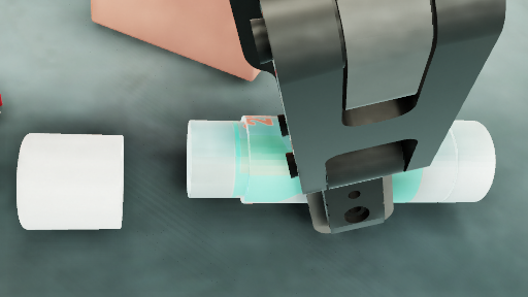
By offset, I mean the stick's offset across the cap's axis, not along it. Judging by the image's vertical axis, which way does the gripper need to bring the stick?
Down
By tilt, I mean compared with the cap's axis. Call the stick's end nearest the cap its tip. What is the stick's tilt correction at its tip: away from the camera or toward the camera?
The tip needs 2° toward the camera.
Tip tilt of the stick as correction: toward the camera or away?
As correction, the tip should be tilted 2° toward the camera.
